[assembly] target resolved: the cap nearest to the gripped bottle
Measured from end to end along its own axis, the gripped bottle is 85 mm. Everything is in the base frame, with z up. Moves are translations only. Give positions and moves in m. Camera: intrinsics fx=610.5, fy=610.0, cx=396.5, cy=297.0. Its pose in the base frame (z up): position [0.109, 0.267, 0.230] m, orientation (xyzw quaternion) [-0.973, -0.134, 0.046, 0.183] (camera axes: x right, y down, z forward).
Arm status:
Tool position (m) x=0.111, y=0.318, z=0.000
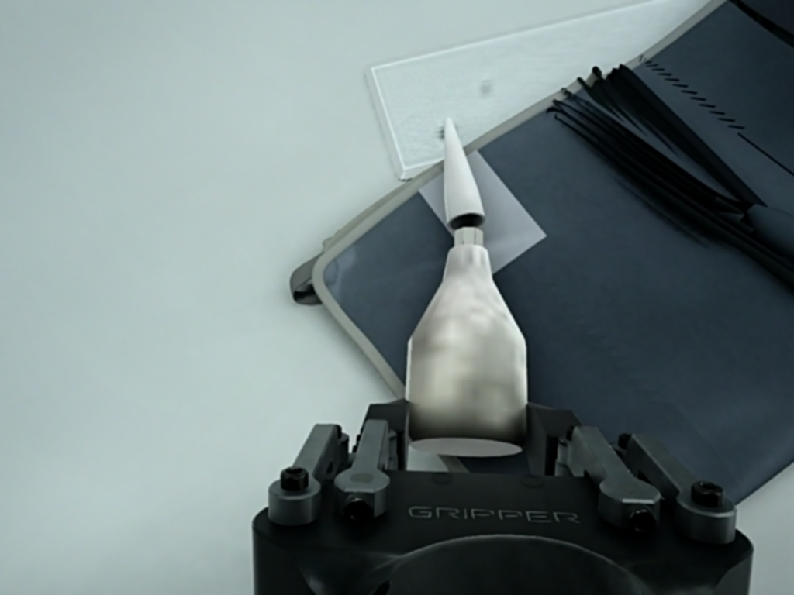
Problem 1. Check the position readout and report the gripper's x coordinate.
0.111 m

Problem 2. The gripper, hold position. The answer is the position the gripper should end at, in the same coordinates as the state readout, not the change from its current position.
x=0.111, y=0.318, z=0.000
